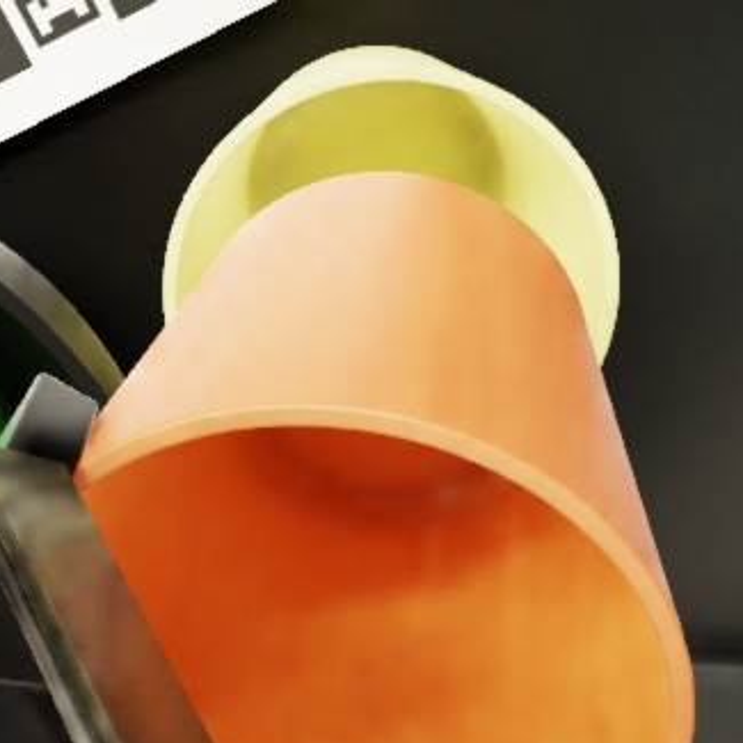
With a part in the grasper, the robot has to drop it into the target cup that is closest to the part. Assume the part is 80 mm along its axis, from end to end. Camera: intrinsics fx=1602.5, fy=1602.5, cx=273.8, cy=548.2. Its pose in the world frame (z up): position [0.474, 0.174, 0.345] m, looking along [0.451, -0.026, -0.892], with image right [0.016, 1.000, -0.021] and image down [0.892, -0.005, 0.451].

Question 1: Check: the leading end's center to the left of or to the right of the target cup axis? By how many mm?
1 mm left
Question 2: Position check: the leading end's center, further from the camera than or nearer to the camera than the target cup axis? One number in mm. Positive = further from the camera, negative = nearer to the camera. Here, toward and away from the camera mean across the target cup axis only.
-5
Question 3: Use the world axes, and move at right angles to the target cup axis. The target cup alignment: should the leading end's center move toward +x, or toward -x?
+x
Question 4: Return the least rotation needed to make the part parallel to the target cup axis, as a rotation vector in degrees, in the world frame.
[-7, -9, 0]
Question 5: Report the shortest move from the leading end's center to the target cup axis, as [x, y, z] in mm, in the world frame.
[4.6, 1.9, 0.0]
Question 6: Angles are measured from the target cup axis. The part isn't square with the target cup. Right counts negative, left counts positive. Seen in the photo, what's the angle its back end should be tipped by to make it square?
-9°
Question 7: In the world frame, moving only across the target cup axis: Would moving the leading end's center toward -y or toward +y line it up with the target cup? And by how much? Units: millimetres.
2 mm +y
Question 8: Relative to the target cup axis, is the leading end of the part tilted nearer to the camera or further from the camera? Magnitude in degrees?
8° nearer
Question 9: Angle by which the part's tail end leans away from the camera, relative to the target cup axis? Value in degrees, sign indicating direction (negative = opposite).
8
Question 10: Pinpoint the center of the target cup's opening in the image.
(390, 299)
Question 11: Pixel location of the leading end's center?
(389, 351)
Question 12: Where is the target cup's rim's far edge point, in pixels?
(415, 491)
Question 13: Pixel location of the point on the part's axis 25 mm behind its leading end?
(372, 442)
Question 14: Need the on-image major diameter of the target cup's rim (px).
430
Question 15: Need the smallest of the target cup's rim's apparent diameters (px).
407
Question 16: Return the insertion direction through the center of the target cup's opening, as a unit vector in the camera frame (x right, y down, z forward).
[0.02, -0.45, 0.89]
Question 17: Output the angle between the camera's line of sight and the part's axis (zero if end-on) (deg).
30
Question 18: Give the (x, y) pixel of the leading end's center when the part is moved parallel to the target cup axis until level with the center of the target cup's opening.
(379, 273)
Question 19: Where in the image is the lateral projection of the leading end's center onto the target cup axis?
(401, 380)
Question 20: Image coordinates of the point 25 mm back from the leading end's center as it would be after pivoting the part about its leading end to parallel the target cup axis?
(397, 415)
